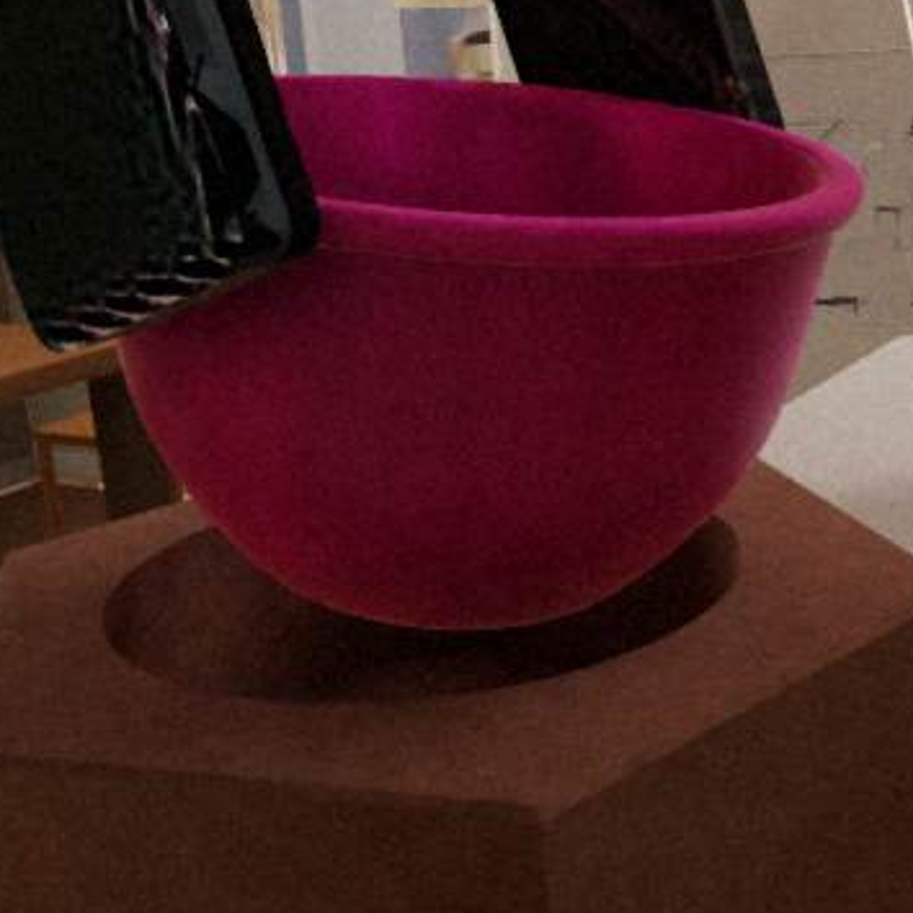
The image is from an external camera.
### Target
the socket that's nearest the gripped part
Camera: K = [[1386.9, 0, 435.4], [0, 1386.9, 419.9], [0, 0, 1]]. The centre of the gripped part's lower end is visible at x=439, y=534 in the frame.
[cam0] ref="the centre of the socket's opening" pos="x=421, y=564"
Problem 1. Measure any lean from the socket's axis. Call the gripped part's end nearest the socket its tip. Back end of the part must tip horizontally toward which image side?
Left
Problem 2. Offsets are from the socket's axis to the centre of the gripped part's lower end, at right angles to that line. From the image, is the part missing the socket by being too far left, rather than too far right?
No
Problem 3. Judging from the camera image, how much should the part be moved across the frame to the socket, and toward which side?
1.9 mm toward the left
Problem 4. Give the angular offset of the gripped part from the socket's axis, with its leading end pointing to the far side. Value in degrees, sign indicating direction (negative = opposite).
8
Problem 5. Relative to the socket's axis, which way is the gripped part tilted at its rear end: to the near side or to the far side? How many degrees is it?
near side, 8 deg
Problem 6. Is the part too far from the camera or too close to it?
Too close to the camera, by 2.8 mm.
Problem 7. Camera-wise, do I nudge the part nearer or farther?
farther
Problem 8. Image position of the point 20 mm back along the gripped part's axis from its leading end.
x=455, y=312
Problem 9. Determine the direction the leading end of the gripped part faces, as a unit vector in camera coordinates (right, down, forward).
[-0.07, 0.93, 0.37]
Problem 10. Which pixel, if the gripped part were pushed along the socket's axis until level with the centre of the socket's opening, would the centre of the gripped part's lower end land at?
x=443, y=572
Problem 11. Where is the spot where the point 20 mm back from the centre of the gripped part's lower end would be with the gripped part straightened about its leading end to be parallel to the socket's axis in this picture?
x=414, y=305
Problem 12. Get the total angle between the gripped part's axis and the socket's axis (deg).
12 deg
